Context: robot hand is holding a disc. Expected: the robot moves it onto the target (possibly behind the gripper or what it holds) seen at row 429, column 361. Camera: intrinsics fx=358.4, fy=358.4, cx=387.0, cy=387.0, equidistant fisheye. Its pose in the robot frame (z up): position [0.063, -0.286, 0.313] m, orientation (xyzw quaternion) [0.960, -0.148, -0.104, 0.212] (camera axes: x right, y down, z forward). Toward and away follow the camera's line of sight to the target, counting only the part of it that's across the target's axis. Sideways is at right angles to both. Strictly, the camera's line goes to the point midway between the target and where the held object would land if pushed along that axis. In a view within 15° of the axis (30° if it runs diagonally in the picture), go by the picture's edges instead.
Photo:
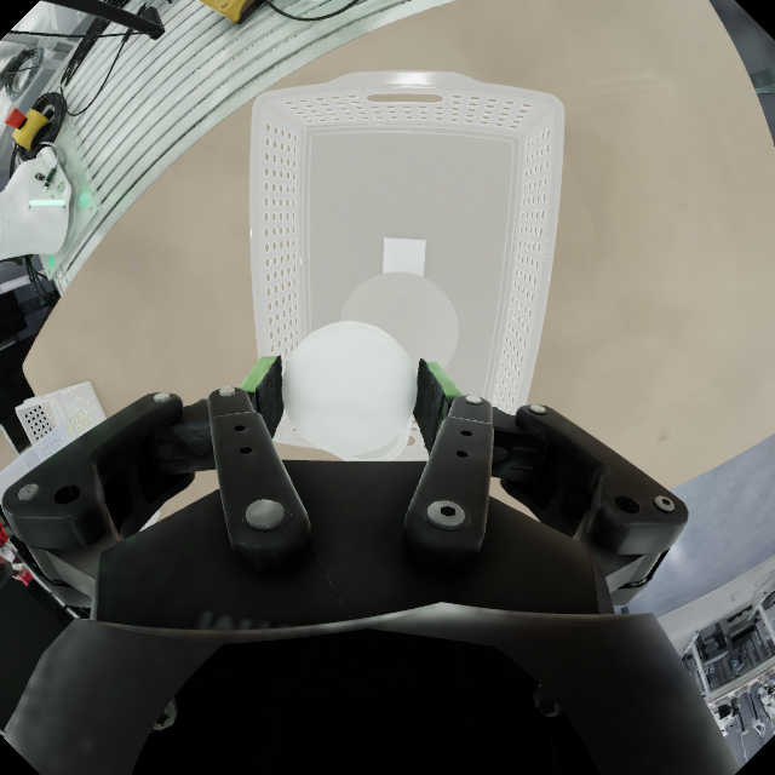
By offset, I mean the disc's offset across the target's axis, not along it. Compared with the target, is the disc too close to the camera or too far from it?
Too close
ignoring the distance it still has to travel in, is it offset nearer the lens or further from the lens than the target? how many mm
nearer the lens, 25 mm
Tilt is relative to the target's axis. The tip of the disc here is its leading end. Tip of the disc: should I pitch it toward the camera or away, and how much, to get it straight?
Toward, 16°
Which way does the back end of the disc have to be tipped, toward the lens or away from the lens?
Away from the lens
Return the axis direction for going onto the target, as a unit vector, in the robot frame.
[0.00, 0.00, -1.00]
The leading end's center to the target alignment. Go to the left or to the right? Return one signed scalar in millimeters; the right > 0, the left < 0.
13
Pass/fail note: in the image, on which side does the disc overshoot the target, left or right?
Left
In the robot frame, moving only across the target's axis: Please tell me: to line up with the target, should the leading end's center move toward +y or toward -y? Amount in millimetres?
27 mm -y
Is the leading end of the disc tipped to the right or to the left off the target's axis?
Left
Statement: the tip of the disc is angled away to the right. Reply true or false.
false
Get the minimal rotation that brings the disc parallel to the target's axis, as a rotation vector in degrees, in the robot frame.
[6, -17, 0]
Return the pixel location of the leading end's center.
(349, 384)
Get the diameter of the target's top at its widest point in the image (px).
95
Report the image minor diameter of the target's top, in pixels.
78
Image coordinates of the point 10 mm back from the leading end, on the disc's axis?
(349, 391)
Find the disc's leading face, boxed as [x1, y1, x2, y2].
[286, 321, 412, 443]
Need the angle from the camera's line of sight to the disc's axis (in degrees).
15
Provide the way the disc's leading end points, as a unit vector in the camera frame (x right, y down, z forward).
[-0.11, -0.26, 0.96]
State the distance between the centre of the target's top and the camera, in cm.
17.0 cm
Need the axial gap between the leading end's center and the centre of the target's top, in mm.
10
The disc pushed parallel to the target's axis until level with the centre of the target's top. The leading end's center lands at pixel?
(354, 375)
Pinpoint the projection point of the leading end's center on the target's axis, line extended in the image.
(357, 440)
